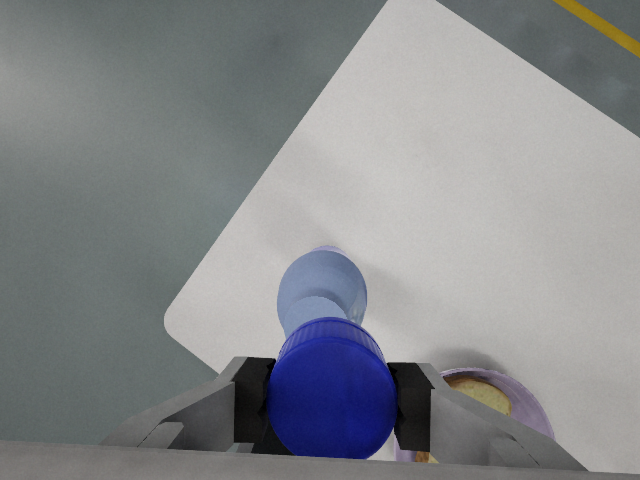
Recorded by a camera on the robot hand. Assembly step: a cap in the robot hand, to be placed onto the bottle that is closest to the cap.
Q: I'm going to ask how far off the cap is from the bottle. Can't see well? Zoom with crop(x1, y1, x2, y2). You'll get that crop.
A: crop(200, 210, 440, 450)
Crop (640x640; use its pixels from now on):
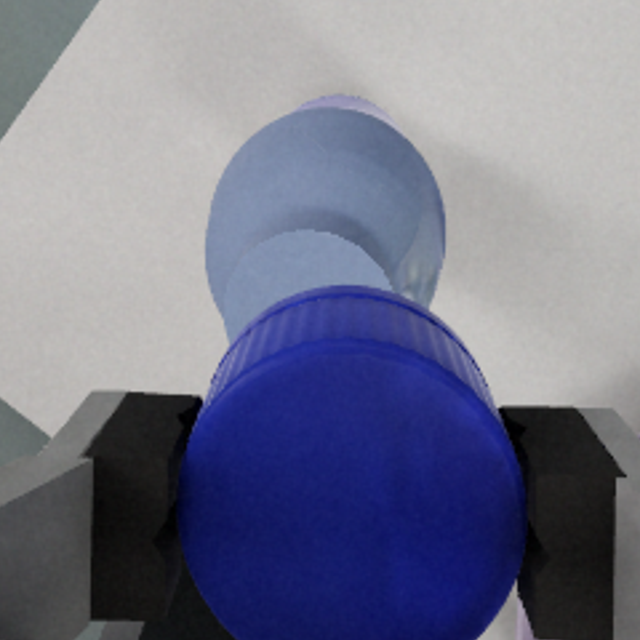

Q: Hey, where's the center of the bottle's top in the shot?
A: (310, 318)

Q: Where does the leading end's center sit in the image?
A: (348, 427)

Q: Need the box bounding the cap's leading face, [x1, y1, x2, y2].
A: [206, 283, 493, 571]

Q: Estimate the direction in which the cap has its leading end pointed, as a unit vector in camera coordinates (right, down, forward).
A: [0.05, 0.01, 1.00]

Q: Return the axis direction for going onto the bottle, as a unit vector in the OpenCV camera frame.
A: [0.05, -0.01, 1.00]

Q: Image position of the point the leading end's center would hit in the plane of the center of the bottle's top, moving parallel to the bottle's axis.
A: (349, 330)

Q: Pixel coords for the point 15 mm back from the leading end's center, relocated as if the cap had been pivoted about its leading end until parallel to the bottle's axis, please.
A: (347, 501)

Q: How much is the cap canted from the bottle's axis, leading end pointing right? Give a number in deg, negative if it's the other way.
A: 0

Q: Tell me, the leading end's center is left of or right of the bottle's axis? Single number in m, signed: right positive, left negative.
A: 0.008

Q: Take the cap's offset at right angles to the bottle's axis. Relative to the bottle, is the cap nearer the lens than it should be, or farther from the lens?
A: Farther

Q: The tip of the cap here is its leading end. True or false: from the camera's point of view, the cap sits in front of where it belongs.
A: False

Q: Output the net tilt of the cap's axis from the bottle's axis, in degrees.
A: 1°
